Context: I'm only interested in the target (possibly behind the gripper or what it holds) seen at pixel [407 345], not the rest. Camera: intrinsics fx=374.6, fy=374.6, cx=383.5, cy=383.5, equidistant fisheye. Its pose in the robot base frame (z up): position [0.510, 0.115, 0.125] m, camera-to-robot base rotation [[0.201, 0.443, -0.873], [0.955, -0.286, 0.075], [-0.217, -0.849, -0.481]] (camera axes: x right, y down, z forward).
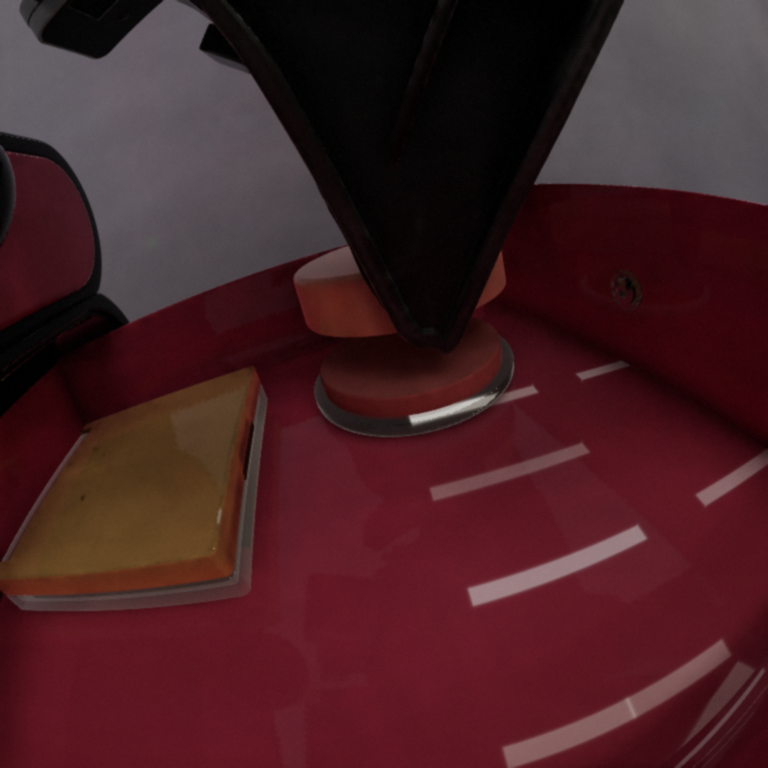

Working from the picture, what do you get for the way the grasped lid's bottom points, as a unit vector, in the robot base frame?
[-0.01, 0.02, -1.00]
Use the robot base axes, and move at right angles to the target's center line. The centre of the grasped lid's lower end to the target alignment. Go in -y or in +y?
-y
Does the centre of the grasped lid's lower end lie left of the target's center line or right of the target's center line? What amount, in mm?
2.0 mm right
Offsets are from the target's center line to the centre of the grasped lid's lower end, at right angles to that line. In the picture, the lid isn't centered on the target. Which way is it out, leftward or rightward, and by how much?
Rightward, 2.0 mm
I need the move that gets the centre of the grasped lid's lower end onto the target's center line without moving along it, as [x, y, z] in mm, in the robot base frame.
[9.2, -3.8, 0.0]
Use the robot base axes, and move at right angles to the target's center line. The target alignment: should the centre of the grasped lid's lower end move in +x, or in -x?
+x
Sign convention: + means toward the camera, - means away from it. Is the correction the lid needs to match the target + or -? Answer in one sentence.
The correction is +.
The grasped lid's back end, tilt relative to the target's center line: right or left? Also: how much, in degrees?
1° left
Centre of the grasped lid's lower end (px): [404, 293]
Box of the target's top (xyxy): [318, 311, 501, 396]
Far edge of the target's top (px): [402, 315]
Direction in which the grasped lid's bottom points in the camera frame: [0.23, 0.84, 0.49]
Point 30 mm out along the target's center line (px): [382, 233]
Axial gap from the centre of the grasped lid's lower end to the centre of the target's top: 11.5 mm
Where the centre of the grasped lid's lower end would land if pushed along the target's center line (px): [412, 330]
